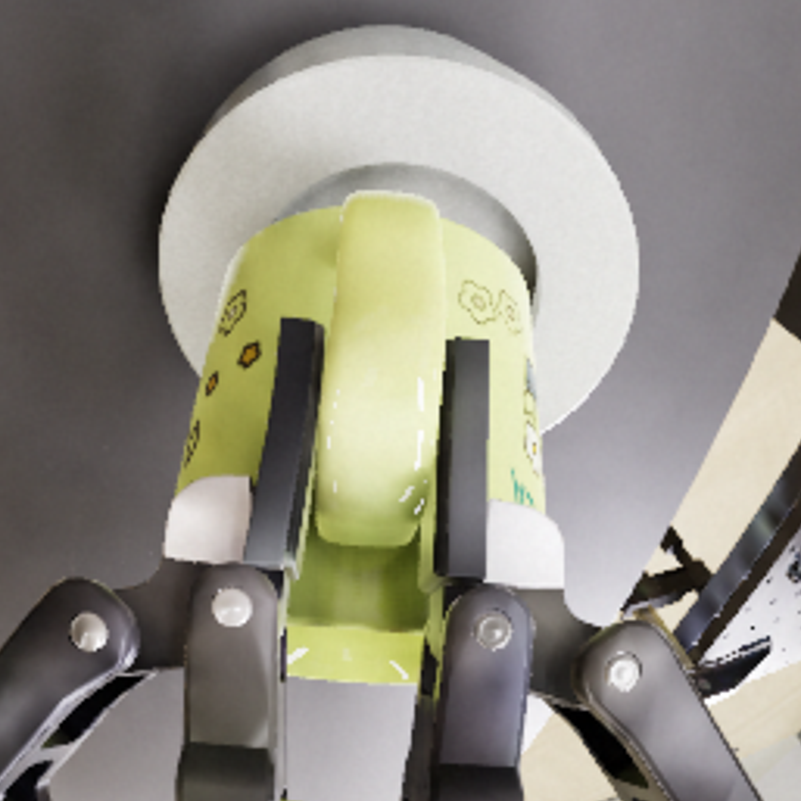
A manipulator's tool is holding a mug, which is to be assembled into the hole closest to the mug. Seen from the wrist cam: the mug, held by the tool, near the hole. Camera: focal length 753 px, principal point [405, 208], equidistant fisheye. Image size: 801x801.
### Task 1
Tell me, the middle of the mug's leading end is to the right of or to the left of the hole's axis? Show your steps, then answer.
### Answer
Leading end at [375, 305], hole at [395, 298]
Gap along the axis ≈ 17.8 mm
Pushed straight in, it lands at [379, 273]
Its miss has a component of 18.8 px to the left
Scale that way ≈ 3.36 px/mm
Offset = 18.8 / 3.36 = 5.6 mm
Final answer: Left
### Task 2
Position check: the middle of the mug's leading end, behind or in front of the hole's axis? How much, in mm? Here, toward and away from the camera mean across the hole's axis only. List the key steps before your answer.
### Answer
Leading end at [375, 305], hole at [395, 298]
Gap along the axis ≈ 17.8 mm
Pushed straight in, it lands at [379, 273]
Its miss has a component of 23.9 px toward the viewer
Scale that way ≈ 2.87 px/mm
Offset = 23.9 / 2.87 = 8.3 mm
Final answer: 8.3 mm in front
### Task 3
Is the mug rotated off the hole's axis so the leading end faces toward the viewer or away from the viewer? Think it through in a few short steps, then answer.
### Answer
Leading end at [375, 305]
50 mm back along its center line: [362, 474]
If it were straight, that would be at [361, 426]
The difference has a component of 58.9 px away from the viewer
At about 3.1 px/mm, that's 58.9 / 3.1 = 19.0 mm
Its tail end leans asin(19.0 / 50) = 22° that way, so its leading end points toward the viewer
Final answer: Toward
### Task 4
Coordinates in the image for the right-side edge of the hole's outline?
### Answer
[539, 311]
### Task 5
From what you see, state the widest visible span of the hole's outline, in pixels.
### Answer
288
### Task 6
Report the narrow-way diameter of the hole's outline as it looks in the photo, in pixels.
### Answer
245
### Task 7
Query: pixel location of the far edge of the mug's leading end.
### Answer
[368, 379]
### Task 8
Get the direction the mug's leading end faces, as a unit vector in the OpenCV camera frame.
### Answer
[0.04, -0.74, 0.68]
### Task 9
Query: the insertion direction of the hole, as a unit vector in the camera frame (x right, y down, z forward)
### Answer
[0.03, -0.42, 0.91]
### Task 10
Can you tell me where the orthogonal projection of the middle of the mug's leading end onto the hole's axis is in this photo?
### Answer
[393, 332]
